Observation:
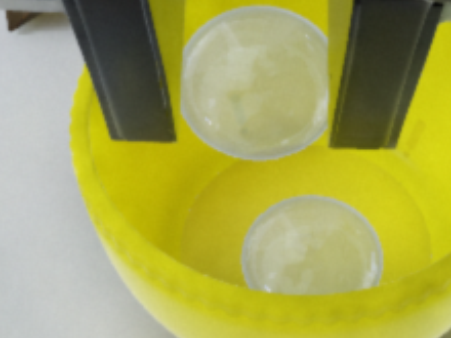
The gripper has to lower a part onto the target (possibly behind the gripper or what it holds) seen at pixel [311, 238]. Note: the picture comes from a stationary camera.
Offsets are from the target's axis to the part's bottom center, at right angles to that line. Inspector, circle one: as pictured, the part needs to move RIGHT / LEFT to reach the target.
Right
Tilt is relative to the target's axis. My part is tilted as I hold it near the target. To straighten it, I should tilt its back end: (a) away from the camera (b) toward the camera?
a
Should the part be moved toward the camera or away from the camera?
away from the camera
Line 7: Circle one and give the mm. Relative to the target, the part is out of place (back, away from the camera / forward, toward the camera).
Forward, toward the camera, 1.9 mm
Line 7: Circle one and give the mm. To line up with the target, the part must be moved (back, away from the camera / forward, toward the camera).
Back, away from the camera, 1.9 mm
